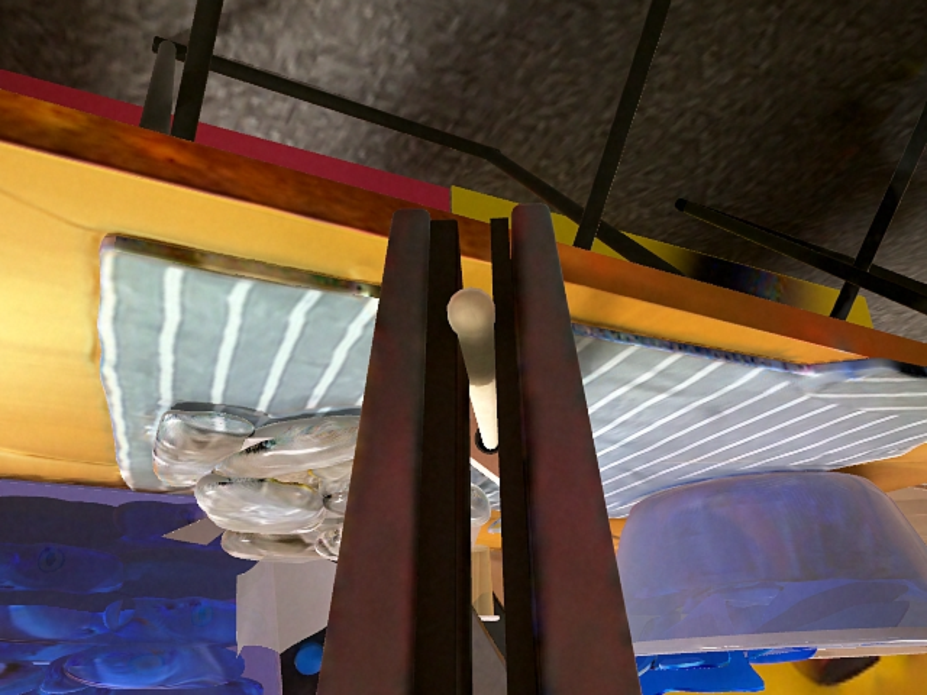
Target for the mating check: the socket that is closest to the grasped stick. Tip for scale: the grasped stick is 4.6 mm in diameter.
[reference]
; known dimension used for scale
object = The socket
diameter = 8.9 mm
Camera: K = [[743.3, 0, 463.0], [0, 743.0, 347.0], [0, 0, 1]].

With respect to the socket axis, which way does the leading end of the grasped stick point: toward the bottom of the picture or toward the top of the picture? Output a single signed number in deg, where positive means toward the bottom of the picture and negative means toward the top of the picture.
-1
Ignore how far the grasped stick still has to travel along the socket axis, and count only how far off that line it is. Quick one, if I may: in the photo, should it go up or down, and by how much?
Up, 2 mm
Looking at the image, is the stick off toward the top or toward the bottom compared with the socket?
It's off toward the bottom of the image.
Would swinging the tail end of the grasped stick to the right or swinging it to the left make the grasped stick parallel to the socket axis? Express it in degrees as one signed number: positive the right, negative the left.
1
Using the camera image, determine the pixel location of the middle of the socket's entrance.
[490, 438]
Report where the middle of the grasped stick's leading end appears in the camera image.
[490, 442]
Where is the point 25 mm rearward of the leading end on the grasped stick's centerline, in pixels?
[489, 435]
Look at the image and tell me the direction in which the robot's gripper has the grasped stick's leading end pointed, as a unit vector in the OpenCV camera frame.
[0.05, 0.20, 0.98]
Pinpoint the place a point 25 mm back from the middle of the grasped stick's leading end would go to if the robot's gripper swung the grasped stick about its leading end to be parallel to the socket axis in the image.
[491, 434]
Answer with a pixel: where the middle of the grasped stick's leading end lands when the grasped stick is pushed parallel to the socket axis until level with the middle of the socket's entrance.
[490, 443]
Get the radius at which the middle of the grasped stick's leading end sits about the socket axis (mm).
2
